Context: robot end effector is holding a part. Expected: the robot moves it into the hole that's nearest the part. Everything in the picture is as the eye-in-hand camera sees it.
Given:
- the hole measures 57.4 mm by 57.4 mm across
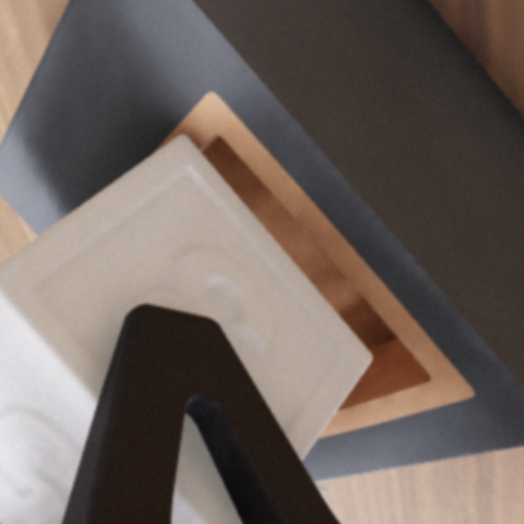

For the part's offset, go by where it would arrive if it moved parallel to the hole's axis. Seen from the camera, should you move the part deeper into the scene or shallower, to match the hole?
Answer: Deeper
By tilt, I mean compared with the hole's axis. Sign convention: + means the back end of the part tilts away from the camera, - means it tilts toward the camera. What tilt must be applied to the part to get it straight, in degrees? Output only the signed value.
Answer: +11
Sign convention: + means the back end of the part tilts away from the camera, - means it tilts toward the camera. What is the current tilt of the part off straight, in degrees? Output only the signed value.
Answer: -11
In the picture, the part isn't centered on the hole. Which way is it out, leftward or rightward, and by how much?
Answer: Leftward, 6 mm
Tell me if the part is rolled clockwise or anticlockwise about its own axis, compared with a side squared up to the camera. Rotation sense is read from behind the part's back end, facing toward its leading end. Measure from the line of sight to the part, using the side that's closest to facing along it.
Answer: Clockwise
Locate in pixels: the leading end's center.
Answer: [198, 308]
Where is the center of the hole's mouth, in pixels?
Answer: [239, 311]
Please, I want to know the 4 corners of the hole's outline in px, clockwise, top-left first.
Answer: [216, 129], [437, 381], [254, 435], [92, 259]
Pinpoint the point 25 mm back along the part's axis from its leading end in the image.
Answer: [126, 379]
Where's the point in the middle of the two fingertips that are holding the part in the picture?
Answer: [94, 380]
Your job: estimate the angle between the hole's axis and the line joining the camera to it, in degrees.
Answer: 54
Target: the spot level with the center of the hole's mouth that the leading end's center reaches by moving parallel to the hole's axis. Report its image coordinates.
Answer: [219, 286]
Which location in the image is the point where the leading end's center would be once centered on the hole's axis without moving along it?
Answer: [218, 333]
